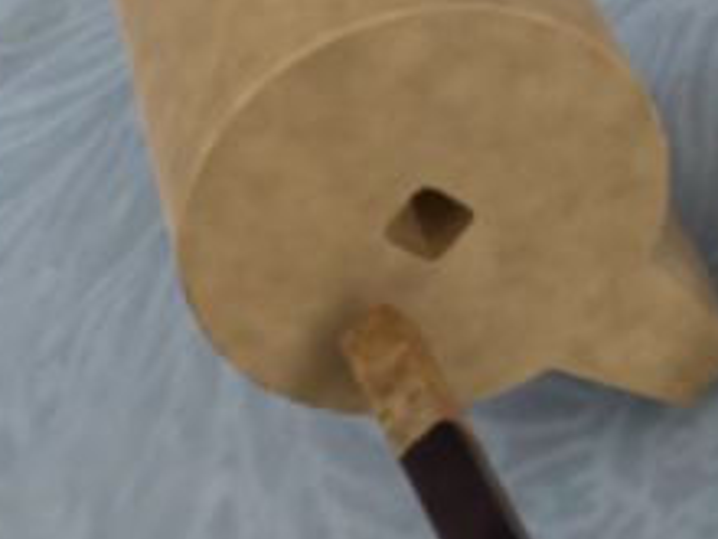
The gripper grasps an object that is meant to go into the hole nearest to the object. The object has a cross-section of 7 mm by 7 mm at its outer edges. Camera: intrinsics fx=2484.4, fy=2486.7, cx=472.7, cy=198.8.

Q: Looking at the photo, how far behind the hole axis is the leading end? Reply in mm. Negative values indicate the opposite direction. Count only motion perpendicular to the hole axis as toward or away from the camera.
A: +6.0
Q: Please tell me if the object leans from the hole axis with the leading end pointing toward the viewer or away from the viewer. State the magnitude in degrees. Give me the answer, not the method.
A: away, 3.9 degrees
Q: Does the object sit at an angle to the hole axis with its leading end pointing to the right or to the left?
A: left
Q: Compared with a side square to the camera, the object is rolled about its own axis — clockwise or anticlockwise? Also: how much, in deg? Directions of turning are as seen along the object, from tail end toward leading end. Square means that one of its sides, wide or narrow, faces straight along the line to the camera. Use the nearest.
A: anticlockwise, 18.1 degrees
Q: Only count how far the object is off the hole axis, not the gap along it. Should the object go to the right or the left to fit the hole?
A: It should go to the right.
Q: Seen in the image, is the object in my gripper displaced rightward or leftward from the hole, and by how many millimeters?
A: Leftward, 8.8 mm
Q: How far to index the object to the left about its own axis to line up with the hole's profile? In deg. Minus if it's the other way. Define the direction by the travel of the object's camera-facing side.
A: +11.9
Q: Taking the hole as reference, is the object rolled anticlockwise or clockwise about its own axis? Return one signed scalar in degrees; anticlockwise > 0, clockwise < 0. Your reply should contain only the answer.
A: -11.9
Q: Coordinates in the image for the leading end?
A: (378, 333)
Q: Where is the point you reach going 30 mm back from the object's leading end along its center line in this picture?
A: (467, 504)
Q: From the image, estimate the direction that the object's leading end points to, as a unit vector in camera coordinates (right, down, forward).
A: [-0.31, -0.49, 0.82]
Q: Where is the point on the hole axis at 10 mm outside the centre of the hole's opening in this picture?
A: (451, 282)
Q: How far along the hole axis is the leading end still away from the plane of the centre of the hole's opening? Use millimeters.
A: 6.5 mm
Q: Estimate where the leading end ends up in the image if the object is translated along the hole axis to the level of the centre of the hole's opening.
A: (365, 295)
